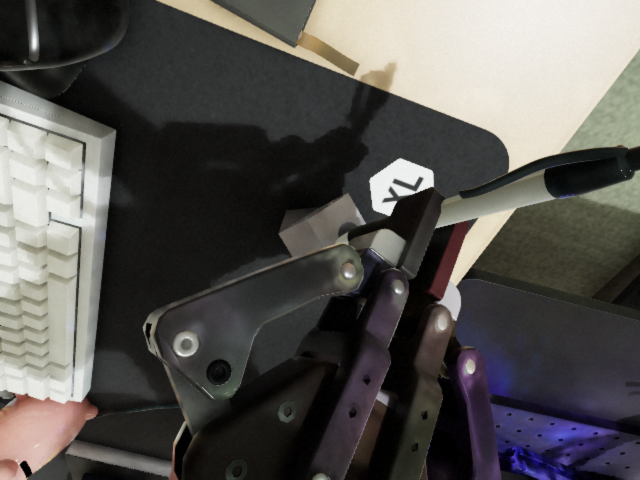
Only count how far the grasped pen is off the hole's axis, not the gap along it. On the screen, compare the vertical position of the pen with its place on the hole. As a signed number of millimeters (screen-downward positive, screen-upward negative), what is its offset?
+2 mm
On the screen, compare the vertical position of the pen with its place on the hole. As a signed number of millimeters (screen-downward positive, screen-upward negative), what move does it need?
-2 mm
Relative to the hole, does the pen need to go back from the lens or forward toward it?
Back from the lens, 11 mm.
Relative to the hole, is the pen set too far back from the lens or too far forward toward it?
Too far forward toward the lens, 11 mm.
